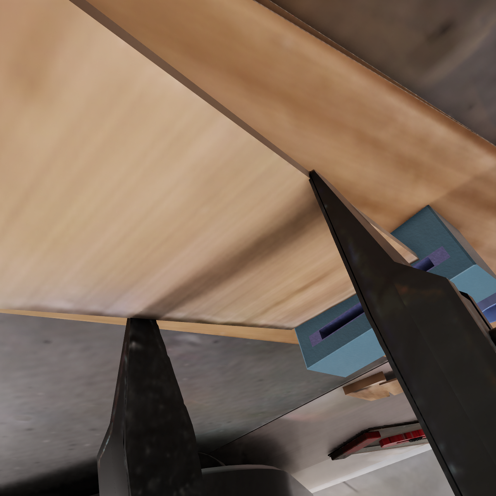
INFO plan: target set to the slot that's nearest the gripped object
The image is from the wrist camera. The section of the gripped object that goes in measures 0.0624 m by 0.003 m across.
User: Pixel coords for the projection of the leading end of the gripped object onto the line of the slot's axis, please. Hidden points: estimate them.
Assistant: (339, 288)

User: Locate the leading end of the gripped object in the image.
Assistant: (348, 294)

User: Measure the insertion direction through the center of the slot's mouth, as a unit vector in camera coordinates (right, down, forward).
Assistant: [0.75, 0.33, 0.57]

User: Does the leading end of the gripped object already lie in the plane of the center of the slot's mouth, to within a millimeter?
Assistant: No

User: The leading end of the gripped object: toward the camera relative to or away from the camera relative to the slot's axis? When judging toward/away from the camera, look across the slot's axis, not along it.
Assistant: Toward

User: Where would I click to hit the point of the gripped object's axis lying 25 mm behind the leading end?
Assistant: (320, 286)

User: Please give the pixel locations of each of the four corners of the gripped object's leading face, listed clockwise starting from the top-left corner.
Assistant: (289, 323), (415, 253), (419, 259), (291, 330)

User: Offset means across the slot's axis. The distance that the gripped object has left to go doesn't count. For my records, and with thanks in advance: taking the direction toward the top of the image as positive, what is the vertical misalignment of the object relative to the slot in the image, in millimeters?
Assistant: -1 mm

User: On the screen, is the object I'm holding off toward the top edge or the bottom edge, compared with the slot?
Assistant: bottom

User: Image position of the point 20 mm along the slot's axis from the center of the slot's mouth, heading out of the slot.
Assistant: (345, 290)

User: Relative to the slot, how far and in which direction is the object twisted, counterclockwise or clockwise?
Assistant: It's twisted 3° clockwise.

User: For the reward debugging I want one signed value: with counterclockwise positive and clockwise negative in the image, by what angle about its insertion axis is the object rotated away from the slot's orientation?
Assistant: -3°

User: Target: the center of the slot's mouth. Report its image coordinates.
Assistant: (370, 301)

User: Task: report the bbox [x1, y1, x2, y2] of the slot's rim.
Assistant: [319, 256, 434, 339]

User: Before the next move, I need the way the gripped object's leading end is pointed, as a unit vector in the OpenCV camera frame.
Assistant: [0.61, 0.22, 0.76]

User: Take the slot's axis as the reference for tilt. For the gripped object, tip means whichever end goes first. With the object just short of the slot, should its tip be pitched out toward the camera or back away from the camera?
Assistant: Out toward the camera

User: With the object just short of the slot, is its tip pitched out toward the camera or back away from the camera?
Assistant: Back away from the camera

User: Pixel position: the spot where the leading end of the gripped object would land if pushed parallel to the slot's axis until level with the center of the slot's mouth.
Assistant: (379, 308)

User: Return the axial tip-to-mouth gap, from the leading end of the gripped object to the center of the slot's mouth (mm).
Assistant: 24

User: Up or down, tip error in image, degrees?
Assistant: Up 3°

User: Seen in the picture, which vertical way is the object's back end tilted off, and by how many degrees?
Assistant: Down, 3°
